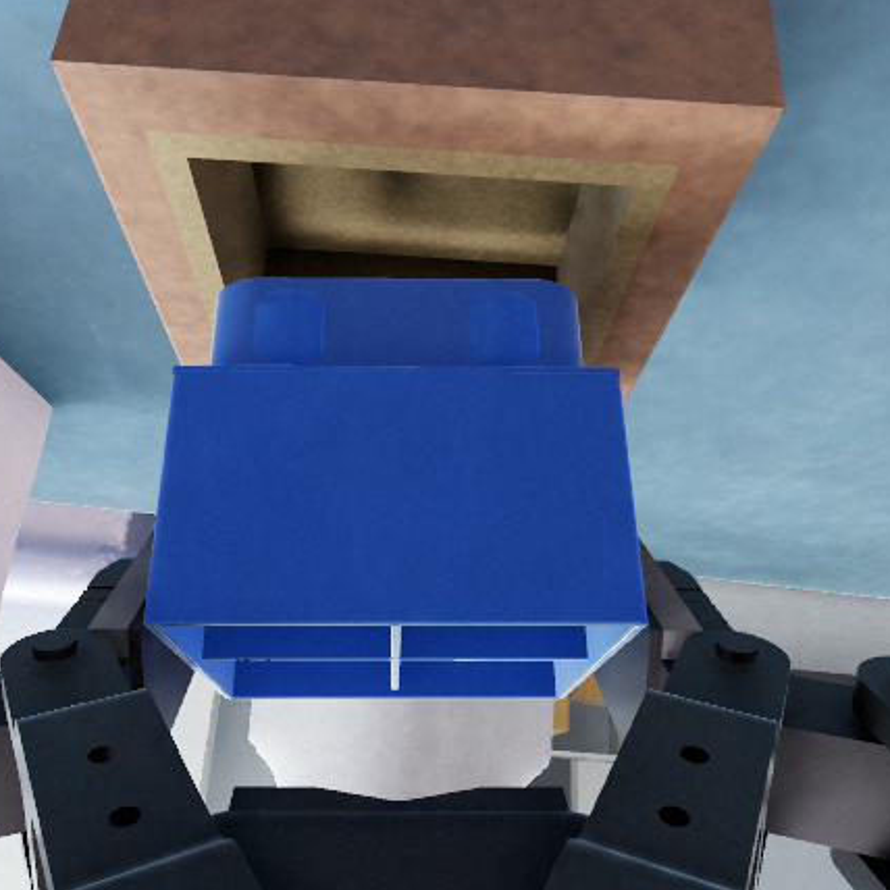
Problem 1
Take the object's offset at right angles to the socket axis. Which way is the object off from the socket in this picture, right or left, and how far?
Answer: Left, 1 mm

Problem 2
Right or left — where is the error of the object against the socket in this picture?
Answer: Left

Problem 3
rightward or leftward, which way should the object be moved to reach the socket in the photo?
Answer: rightward

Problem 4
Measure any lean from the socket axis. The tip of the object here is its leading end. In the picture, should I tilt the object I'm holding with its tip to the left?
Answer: No

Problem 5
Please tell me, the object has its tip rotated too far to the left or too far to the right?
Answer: Too far to the left.

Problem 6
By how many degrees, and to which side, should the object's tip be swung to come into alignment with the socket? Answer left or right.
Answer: 4.0 degrees, right

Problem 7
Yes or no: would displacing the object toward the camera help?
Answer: Yes

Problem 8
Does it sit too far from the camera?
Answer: Yes.

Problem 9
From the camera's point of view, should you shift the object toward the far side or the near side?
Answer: The near side
